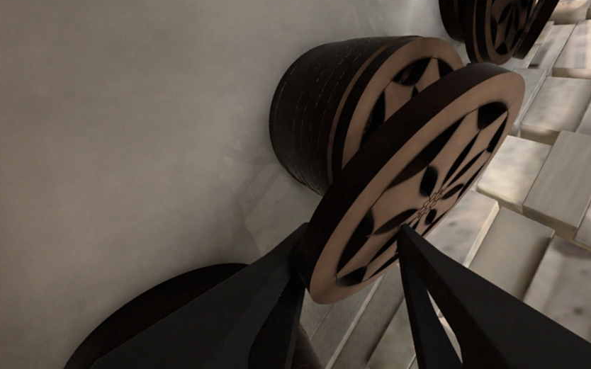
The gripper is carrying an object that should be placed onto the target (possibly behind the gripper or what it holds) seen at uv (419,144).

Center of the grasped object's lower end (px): (415, 190)
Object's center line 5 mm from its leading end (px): (422, 197)
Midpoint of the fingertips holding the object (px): (354, 232)
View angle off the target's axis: 59.5°
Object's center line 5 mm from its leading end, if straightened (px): (423, 195)
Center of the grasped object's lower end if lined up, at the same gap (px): (455, 157)
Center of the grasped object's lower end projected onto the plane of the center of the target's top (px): (379, 171)
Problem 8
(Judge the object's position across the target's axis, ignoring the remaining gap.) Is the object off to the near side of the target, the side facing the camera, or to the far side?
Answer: near
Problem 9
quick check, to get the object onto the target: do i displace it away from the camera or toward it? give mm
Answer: away from the camera, 29.7 mm
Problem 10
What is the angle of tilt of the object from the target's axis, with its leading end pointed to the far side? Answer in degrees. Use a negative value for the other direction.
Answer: -8.0
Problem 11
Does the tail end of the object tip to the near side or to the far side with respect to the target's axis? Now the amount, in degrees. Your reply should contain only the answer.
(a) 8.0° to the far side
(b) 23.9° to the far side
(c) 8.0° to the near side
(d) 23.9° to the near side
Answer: a
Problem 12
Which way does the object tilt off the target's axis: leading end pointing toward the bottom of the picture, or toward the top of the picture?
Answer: Up
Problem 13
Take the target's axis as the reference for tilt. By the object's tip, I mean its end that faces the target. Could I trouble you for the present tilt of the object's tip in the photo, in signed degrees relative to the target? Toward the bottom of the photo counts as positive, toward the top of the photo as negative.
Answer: -15.1°
